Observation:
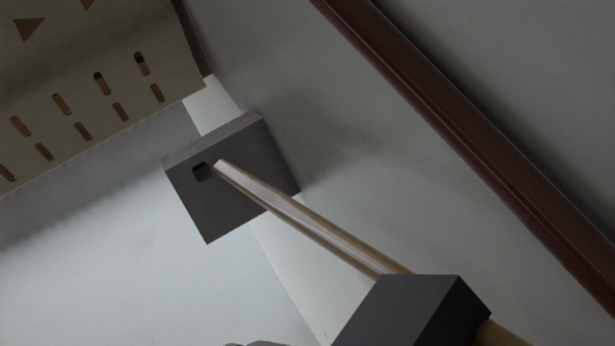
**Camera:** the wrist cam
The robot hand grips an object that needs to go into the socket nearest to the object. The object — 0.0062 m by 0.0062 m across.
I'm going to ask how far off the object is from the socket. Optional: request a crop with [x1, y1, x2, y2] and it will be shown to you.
[180, 90, 280, 190]
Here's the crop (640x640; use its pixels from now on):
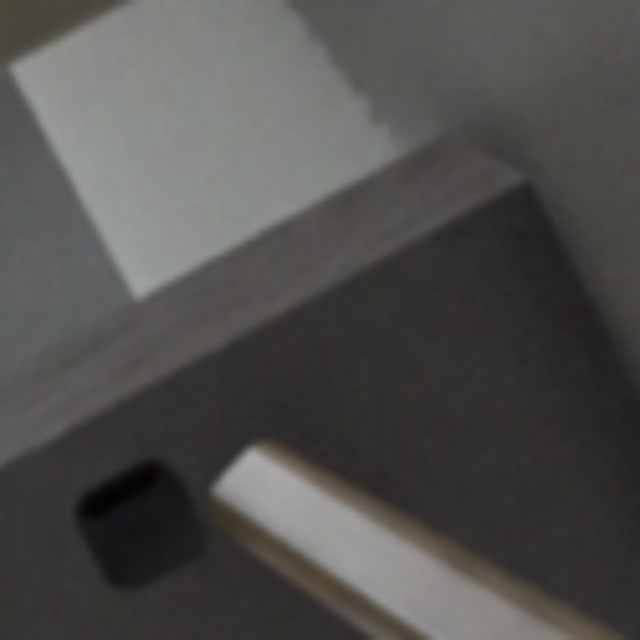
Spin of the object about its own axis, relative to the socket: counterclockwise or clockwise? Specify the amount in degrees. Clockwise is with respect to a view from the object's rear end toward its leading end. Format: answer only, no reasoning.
16.4 deg counterclockwise
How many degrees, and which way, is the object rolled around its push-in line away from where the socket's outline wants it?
16.4° counterclockwise.
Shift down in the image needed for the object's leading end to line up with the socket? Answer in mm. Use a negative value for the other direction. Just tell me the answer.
6.0
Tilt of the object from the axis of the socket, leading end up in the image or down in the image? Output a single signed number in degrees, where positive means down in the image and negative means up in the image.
3.0
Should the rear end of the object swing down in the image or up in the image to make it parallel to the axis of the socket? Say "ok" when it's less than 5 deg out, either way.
ok
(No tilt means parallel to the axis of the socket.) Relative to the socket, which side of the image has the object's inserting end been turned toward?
Left
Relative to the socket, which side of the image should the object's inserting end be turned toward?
Right
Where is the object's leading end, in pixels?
(265, 498)
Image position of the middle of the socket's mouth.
(141, 526)
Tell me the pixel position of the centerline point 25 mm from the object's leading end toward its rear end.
(342, 546)
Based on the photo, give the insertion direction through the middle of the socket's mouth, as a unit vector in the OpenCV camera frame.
[-0.24, -0.17, 0.95]
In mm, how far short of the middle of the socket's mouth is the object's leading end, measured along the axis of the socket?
Hard to tell from nearly end-on: about 10 to 44 mm. A look from the side would help.
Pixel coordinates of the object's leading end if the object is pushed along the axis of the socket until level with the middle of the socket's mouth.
(217, 436)
